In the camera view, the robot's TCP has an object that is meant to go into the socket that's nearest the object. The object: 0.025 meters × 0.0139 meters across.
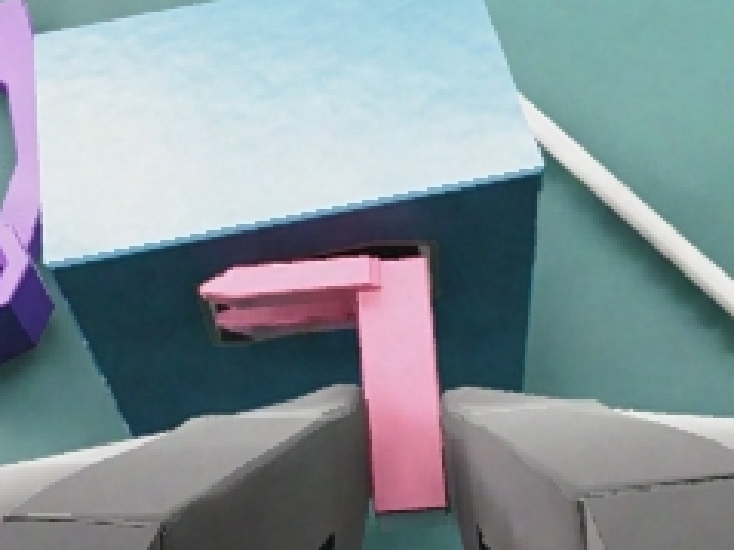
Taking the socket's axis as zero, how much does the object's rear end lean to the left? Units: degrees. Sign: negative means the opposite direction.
8.1
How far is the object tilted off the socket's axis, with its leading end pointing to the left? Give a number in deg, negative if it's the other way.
-8.1
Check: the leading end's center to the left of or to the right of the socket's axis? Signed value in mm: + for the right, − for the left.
-0.2
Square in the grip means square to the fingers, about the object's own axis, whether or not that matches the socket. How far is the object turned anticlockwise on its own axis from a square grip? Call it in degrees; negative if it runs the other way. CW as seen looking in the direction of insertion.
0.2
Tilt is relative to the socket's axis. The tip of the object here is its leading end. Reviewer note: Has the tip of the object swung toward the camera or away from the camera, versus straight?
The tip has swung 11.9° toward the camera.
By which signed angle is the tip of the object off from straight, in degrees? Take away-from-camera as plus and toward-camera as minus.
-11.9°
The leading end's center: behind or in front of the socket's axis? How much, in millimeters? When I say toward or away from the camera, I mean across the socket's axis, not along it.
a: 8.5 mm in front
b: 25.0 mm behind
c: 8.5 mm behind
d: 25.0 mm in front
a
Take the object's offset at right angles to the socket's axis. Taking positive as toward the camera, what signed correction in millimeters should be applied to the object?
-8.5 mm
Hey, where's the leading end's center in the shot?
(317, 283)
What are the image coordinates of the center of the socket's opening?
(322, 293)
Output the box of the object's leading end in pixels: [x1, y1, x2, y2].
[200, 256, 427, 310]
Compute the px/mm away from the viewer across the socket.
4.5
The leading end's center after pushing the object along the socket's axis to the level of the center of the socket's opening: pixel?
(311, 254)
